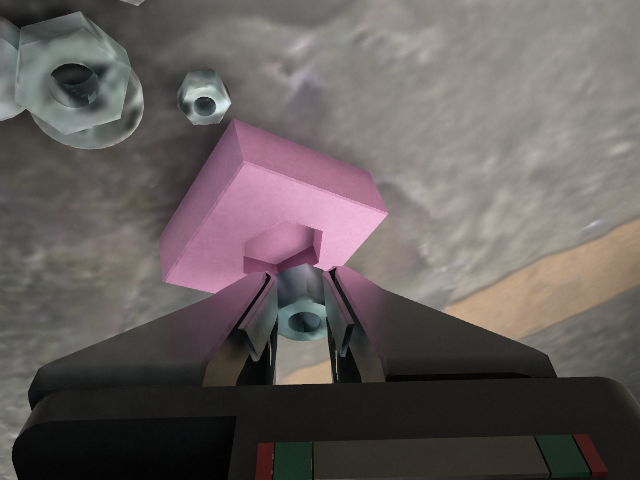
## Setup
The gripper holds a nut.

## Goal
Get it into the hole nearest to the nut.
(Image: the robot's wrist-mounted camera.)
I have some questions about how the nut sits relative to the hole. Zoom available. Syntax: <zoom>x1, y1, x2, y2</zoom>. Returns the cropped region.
<zoom>190, 150, 390, 350</zoom>
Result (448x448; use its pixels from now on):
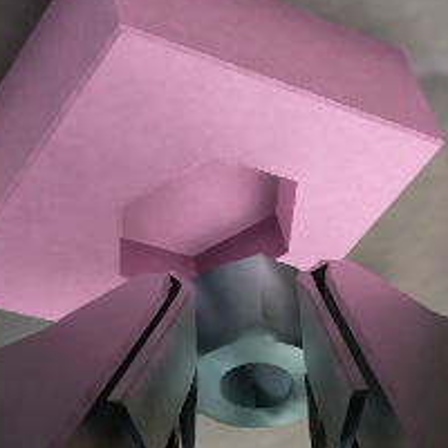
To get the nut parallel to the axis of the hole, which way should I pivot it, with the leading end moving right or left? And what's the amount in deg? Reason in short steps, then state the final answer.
Leading end at [254, 304]
10 mm back along its center line: [256, 378]
If it were straight, that would be at [275, 377]
The difference has a component of 18.6 px left
At about 9.6 px/mm, that's 18.6 / 9.6 = 1.9 mm
Its rear end leans asin(1.9 / 10) = 11° that way, so its leading end points right
Answer: 11 degrees left
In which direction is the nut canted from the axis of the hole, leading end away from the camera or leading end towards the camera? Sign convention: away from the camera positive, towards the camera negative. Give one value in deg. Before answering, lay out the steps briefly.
If it were straight, the nut would be seen about 52° from end-on
It's seen about 50° from end-on
Its rear end leans 52 - 50 = 2° towards the camera, so its leading end points away from the camera
Answer: 2
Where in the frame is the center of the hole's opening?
[207, 229]
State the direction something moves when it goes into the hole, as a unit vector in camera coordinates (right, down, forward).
[-0.23, -0.70, 0.67]
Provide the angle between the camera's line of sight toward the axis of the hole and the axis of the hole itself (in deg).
48
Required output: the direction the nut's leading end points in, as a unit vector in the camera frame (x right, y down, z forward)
[-0.04, -0.72, 0.70]
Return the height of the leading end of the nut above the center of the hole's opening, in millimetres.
11.8
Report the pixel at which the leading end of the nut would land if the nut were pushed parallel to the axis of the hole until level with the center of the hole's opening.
[232, 227]
